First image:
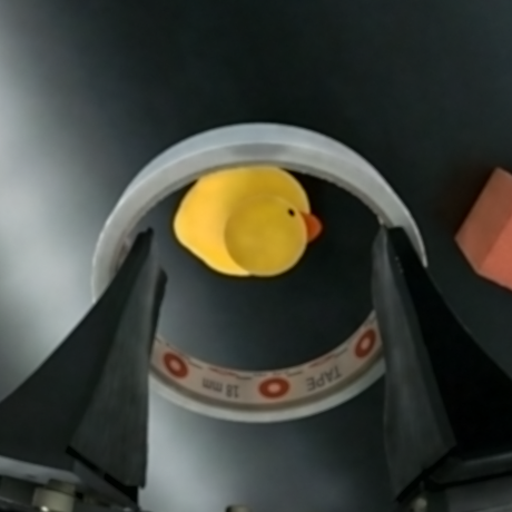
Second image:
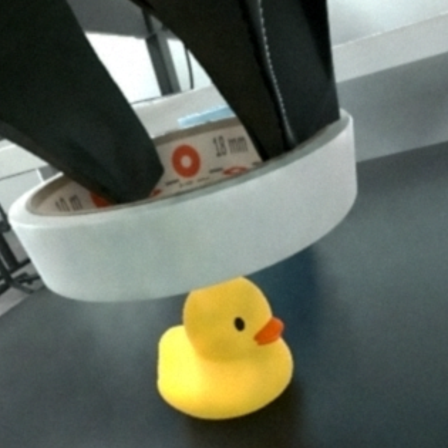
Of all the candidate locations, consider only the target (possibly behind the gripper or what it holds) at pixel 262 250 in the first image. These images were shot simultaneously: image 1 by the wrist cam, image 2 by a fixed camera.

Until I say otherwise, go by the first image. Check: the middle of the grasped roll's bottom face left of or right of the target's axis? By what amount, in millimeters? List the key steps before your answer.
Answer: Leading end at (258, 272), target at (262, 250)
Gap along the axis ≈ 17.5 mm
Pushed straight on, it lands at (262, 248)
Its miss has a component of 0.3 px left
Scale that way ≈ 3.12 px/mm
Offset = 0.3 / 3.12 = 0.1 mm
Final answer: Left, 0.1 mm
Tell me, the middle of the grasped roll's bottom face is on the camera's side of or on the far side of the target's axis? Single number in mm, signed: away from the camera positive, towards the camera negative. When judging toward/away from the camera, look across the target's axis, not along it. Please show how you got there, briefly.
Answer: The first image: leading end at (258, 272), target at (262, 250)
The second image: leading end at (198, 221), target at (215, 279)
Let g be the gap along the axis, d the offset away from the first image's camera, and s the offset to the right in the first image
s ≈ -0.1 mm
In the first image it looks 6.5 mm out along the axis: 0.41 g + 0.91 d = 6.5
In the second image it looks 16.7 mm out along the axis: 0.95 g - 0.18 d - 0.26 s = 16.7
Solving: g = 17.4 mm, d = -0.7 mm
Final answer: -0.7
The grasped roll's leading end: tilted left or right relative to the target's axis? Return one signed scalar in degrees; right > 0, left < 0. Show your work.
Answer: Leading end at (258, 272)
10 mm back along its center line: (259, 289)
If it were straight, that would be at (256, 287)
The difference has a component of 3.4 px right
At about 3.68 px/mm, that's 3.4 / 3.68 = 0.9 mm
Its rear end leans asin(0.9 / 10) = 5° that way, so its leading end points left
Final answer: -5
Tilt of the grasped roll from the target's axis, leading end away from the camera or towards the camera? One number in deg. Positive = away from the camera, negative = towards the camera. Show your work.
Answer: If it were straight, the grasped roll would be seen about 26° from end-on
It's seen about 29° from end-on
Its rear end leans 29 - 26 = 3° away from the camera, so its leading end points towards the camera
Final answer: -3
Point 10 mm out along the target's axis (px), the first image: (260, 263)
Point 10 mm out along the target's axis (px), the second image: (204, 248)
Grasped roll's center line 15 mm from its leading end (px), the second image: (181, 166)
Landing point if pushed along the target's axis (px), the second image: (216, 279)
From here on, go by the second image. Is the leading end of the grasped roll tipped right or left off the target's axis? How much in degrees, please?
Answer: Left, 1°
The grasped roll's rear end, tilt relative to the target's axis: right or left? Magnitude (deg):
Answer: Right, 1°
